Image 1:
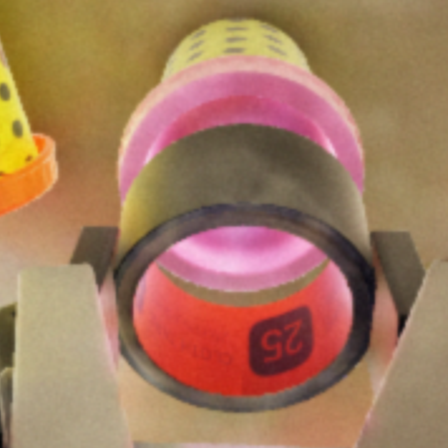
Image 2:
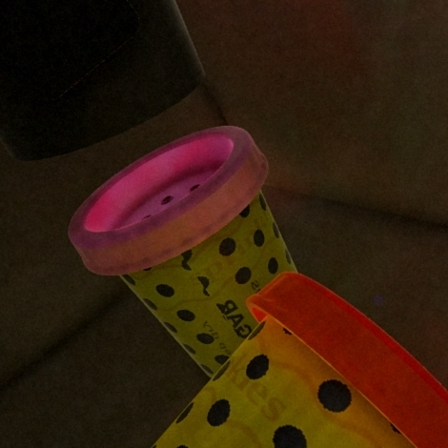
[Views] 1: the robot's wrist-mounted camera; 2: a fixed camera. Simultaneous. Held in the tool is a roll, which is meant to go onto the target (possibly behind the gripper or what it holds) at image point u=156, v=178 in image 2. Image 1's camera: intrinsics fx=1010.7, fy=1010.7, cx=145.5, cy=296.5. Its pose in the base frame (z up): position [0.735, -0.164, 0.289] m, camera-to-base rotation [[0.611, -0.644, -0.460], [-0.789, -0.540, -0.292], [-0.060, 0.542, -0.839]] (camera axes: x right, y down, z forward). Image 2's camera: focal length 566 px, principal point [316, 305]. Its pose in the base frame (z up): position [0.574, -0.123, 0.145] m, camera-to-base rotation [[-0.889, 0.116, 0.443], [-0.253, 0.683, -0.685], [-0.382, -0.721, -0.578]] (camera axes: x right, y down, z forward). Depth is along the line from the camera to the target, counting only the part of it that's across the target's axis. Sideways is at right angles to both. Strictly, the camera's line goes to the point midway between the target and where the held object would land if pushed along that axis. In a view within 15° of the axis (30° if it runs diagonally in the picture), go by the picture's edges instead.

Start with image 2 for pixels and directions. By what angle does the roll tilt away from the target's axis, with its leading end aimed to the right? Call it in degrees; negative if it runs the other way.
-5.4
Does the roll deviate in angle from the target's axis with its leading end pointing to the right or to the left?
left
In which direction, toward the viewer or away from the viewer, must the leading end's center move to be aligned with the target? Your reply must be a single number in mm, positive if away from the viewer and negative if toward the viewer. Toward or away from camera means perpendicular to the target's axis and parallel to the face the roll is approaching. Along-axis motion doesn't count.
0
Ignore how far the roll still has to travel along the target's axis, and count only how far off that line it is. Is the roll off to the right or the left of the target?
It's off to the left.
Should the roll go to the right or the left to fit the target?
It should go to the right.
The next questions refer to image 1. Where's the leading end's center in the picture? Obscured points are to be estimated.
[241, 229]
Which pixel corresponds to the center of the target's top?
[240, 191]
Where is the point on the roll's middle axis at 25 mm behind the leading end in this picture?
[241, 313]
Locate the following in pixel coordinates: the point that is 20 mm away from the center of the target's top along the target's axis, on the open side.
[242, 239]
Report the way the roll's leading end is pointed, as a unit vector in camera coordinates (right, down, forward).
[0.07, -0.62, 0.78]
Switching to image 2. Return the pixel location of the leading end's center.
[110, 112]
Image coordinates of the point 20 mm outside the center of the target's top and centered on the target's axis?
[107, 101]
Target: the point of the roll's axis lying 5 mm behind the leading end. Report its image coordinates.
[98, 90]
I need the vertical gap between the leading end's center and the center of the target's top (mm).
18 mm
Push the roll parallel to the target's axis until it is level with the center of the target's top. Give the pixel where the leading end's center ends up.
[153, 180]
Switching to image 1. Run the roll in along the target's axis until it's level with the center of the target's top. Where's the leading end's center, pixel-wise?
[239, 187]
